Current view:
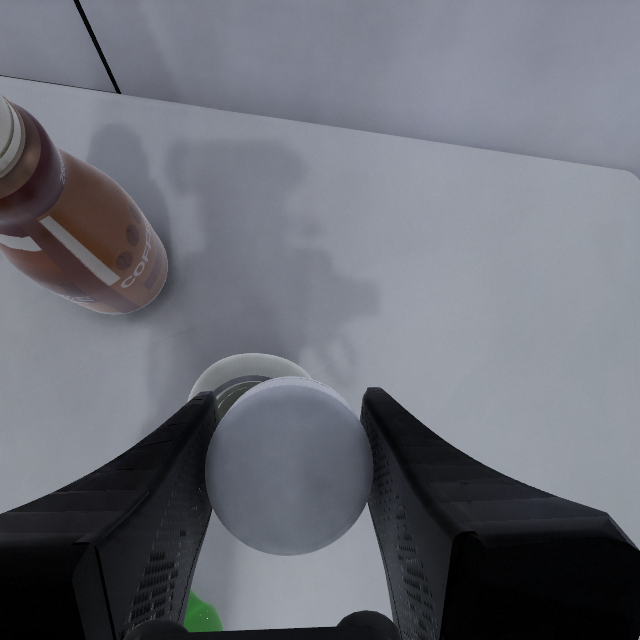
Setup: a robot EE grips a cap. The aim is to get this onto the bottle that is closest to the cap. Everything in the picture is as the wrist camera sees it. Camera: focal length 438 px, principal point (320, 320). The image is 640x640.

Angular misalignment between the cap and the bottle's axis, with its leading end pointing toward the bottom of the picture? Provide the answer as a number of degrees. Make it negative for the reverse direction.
-7
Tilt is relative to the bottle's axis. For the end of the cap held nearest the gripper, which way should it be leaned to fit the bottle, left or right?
right
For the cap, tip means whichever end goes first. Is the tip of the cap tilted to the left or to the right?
The tip is tilted to the right.
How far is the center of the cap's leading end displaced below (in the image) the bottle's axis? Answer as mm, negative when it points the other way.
3
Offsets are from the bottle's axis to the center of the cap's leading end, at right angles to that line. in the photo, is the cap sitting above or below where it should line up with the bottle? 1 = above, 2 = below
2
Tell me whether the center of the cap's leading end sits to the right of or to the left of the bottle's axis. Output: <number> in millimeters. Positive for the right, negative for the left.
10
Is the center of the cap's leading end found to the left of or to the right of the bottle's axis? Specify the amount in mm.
right, 10 mm
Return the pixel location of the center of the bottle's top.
(252, 433)
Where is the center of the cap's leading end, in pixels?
(291, 450)
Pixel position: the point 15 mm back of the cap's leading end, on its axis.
(290, 468)
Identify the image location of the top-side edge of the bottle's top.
(254, 374)
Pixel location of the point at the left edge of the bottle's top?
(192, 434)
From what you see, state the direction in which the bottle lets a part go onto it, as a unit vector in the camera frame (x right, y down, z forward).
[-0.13, 0.15, 0.98]
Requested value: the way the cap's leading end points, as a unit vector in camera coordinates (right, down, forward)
[-0.05, 0.03, 1.00]
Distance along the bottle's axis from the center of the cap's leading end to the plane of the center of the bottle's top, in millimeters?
Hard to tell from nearly end-on: probably 4 to 18 mm. A side view would help.
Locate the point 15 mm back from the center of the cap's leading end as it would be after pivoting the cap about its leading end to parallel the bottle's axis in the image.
(295, 459)
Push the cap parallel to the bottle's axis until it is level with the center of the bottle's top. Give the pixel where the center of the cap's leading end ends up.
(288, 445)
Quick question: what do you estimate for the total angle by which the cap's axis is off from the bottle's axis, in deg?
8°
